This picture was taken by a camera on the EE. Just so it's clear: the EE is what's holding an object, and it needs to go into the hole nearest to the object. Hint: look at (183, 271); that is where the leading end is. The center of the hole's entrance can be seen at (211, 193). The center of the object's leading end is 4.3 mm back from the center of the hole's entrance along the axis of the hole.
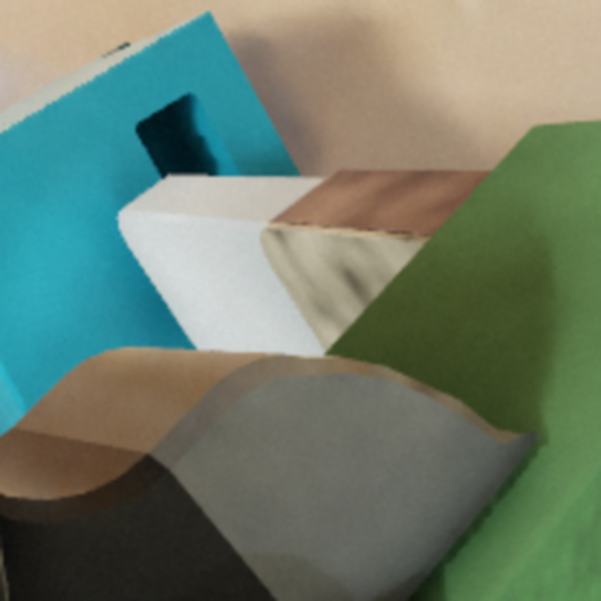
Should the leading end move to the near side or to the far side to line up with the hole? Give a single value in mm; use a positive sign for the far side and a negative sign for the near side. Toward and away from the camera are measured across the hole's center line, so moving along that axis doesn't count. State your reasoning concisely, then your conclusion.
Leading end at (183, 271), hole at (211, 193)
Gap along the axis ≈ 4.3 mm
Pushed straight in, it lands at (171, 271)
Its miss has a component of 44.0 px to the near side
Scale that way ≈ 7.79 px/mm
Offset = 44.0 / 7.79 = 5.6 mm
=> 5.6

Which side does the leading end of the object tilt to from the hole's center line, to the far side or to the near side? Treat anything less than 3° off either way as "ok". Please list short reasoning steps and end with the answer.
If it were straight, the object would be seen about 20° from end-on
It's seen about 22° from end-on
Its tail end leans 22 - 20 = 2° to the far side, so its leading end points to the near side
=> ok

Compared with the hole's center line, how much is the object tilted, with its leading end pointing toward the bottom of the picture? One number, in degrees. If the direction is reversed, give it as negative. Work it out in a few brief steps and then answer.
Leading end at (183, 271)
30 mm back along its center line: (296, 292)
If it were straight, that would be at (288, 274)
The difference has a component of 19.2 px toward the bottom of the picture
At about 10.2 px/mm, that's 19.2 / 10.2 = 1.9 mm
Its tail end leans asin(1.9 / 30) = 4° that way, so its leading end points toward the top of the picture
=> -4

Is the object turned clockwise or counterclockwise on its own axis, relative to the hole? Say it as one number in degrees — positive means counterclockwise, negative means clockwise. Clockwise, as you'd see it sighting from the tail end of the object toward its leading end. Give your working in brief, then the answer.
Across its leading end, its midline runs from (157, 291) to (209, 251)
Matched to the hole, that would run from (155, 289) to (210, 254)
So it's rolled about 5° counterclockwise
=> 5
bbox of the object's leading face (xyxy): [110, 182, 253, 360]
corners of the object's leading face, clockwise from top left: (110, 221), (164, 182), (253, 320), (202, 360)
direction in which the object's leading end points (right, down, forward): [-0.28, -0.02, 0.96]
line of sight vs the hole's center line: 21°
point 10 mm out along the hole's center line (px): (242, 190)
